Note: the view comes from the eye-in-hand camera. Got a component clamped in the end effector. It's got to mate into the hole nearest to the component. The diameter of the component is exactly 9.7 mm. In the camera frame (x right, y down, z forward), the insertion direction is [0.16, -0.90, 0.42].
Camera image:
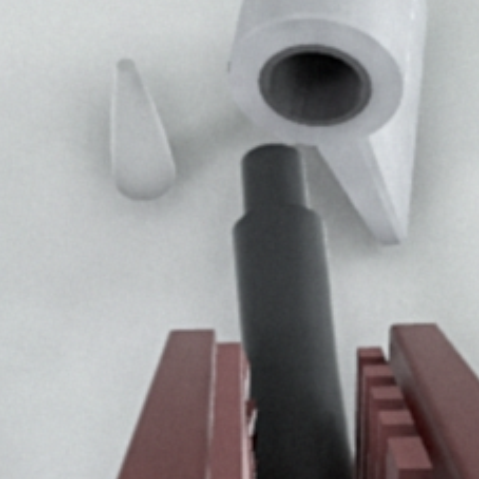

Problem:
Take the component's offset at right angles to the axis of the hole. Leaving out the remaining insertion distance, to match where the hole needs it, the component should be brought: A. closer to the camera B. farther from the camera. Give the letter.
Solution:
A

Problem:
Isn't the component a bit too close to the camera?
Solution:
No

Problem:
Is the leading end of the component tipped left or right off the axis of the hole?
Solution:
left

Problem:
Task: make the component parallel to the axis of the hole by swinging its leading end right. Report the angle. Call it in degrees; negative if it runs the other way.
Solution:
12.0

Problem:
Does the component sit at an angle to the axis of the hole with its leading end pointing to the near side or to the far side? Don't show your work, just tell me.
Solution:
far side

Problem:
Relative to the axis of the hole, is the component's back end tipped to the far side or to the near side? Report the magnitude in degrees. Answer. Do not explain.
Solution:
near side, 3.1 degrees

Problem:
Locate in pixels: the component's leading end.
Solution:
(271, 165)

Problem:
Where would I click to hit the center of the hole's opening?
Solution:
(314, 87)

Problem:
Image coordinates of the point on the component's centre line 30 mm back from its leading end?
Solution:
(295, 419)

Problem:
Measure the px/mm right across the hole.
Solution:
9.3

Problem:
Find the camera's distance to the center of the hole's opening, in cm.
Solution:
10.3 cm

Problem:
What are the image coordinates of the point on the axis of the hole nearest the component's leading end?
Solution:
(304, 149)

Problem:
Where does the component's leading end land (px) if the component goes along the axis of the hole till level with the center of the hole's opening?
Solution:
(282, 104)

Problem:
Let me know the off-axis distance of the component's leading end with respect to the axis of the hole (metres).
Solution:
0.0046 m
